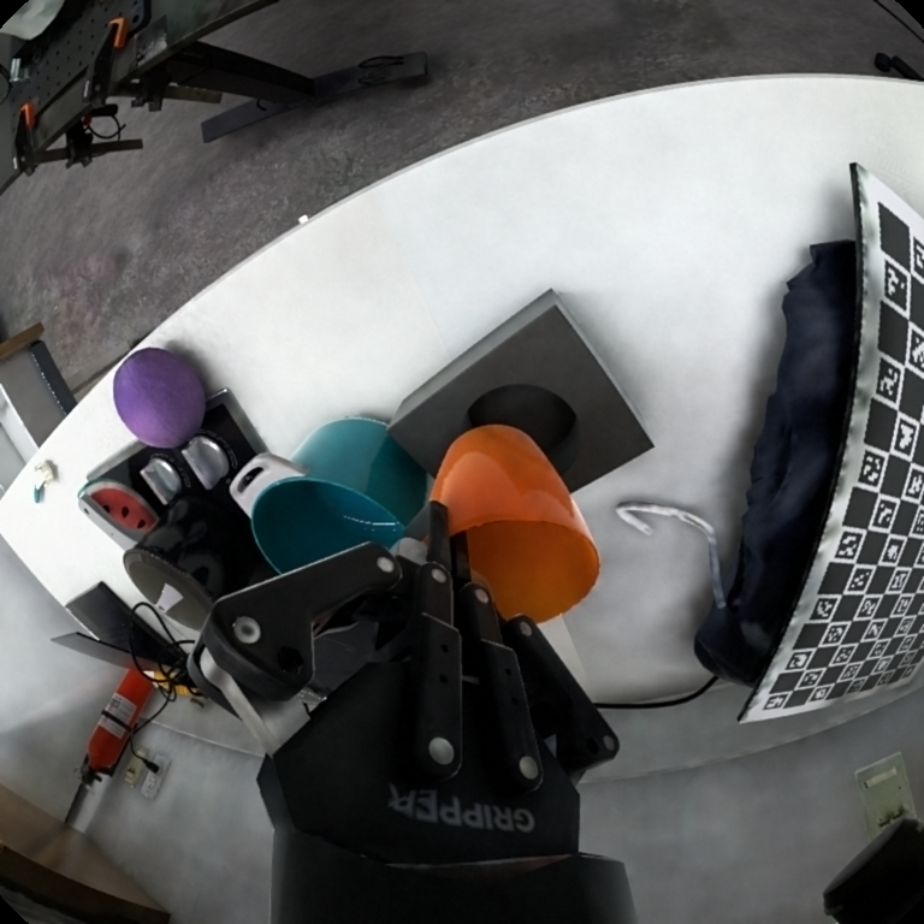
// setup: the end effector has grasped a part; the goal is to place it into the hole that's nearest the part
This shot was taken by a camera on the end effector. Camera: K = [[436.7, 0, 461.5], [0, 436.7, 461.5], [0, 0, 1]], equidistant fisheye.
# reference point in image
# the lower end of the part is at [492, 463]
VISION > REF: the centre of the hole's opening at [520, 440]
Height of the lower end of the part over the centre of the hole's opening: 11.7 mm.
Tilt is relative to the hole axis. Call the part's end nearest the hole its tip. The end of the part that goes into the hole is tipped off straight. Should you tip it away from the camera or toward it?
away
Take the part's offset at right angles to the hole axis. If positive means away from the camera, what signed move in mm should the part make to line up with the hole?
-9.3 mm
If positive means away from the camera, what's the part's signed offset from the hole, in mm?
+9.3 mm
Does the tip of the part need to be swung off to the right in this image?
Yes.
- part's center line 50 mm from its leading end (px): [501, 532]
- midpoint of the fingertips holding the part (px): [433, 522]
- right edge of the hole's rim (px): [580, 446]
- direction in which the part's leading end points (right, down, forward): [-0.03, -0.62, 0.78]
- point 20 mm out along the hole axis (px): [519, 460]
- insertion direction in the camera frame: [0.14, -0.57, 0.81]
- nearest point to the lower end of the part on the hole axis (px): [520, 451]
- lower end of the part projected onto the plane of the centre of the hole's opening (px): [494, 451]
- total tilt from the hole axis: 11°
